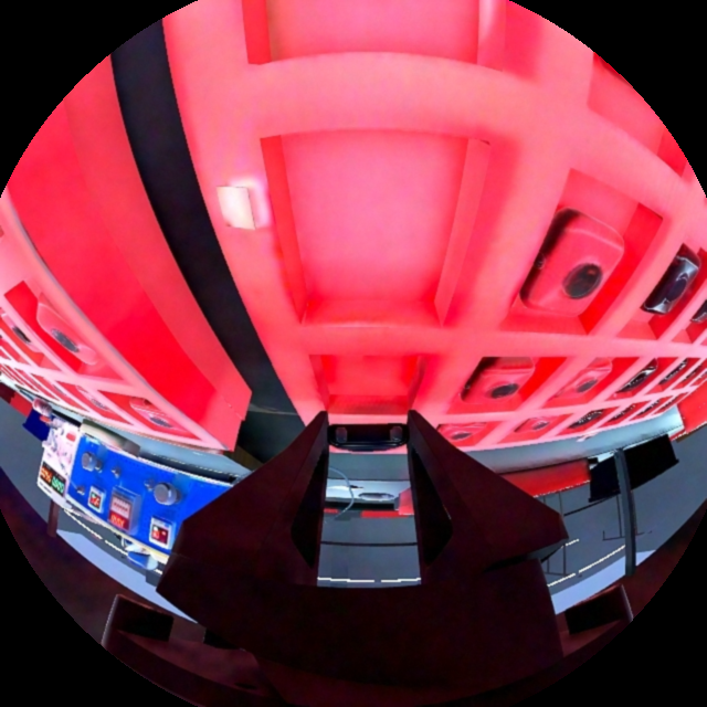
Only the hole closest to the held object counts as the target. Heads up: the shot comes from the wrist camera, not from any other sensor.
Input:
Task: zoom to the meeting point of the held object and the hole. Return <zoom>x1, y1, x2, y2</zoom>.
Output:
<zoom>260, 320, 500, 560</zoom>
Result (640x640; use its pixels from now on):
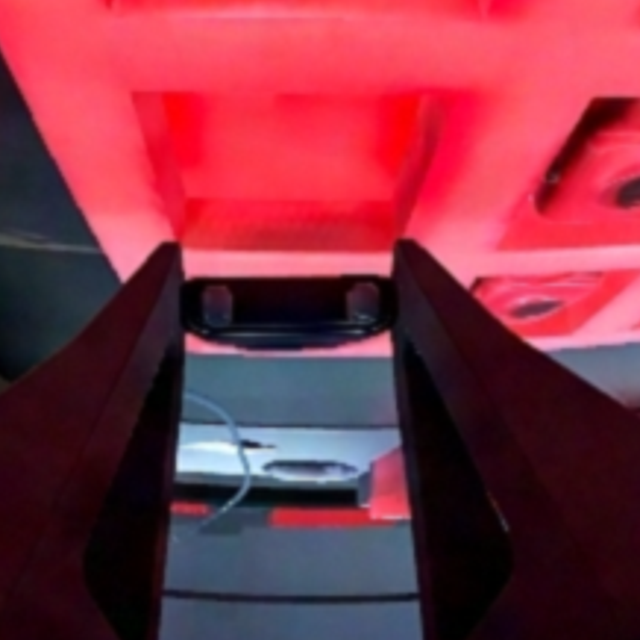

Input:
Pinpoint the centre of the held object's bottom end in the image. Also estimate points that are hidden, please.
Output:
(286, 289)

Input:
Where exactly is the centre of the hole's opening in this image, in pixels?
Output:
(289, 188)

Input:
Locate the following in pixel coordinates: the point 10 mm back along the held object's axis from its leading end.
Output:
(287, 346)

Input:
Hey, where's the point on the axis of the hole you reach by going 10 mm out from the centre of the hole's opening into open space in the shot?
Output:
(288, 239)

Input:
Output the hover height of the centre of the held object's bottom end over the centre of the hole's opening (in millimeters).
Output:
18 mm

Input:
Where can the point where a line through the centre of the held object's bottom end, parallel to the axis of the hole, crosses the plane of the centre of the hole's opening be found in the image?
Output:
(288, 199)

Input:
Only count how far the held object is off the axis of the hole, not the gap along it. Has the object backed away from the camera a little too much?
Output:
Yes

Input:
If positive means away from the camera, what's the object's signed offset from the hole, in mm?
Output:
+5 mm

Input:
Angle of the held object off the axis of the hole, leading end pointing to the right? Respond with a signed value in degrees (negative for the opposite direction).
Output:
-2

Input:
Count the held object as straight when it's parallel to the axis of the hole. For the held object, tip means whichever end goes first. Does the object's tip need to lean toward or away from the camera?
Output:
It needs to lean away from the camera.

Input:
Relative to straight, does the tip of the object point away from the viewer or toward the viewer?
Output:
toward
